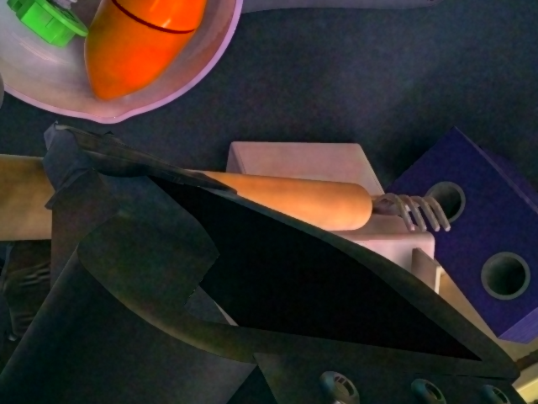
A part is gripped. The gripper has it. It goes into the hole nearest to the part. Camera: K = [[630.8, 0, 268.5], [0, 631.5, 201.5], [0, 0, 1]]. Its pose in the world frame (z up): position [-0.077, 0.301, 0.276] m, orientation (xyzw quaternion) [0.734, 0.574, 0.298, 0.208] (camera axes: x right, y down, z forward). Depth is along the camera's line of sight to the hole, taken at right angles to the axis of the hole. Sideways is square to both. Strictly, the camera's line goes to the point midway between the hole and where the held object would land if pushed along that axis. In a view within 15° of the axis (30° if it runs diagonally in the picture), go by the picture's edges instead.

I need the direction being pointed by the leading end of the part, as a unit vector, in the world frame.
[0.64, 0.63, -0.44]
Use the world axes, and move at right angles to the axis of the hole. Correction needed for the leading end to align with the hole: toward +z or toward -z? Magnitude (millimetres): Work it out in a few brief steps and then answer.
Move toward the bottom of the picture ≈ 0.4 mm, along [0.62, -0.62, 0.48]
Move further from the camera ≈ -6.5 mm, along [0.07, -0.56, -0.83]
z: 0.4 × 0.48 + -6.5 × -0.83 = 5.6 mm
Answer: +z, 5.6 mm
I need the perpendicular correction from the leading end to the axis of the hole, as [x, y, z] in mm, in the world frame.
[-0.2, 3.4, 5.6]
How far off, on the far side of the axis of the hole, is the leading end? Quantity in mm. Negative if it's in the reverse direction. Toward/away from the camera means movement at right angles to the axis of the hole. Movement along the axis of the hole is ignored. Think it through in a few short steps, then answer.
Leading end at (353, 206), hole at (505, 275)
Gap along the axis ≈ 138.0 mm
Pushed straight in, it lands at (493, 269)
Its miss has a component of 13.7 px further from the camera
Scale that way ≈ 2.1 px/mm
Offset = 13.7 / 2.1 = 6.5 mm
Answer: +6.5
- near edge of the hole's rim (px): (523, 284)
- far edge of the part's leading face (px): (335, 198)
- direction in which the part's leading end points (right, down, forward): [0.63, 0.01, 0.78]
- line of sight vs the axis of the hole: 18°
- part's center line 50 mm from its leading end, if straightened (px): (257, 163)
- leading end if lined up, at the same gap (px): (369, 215)
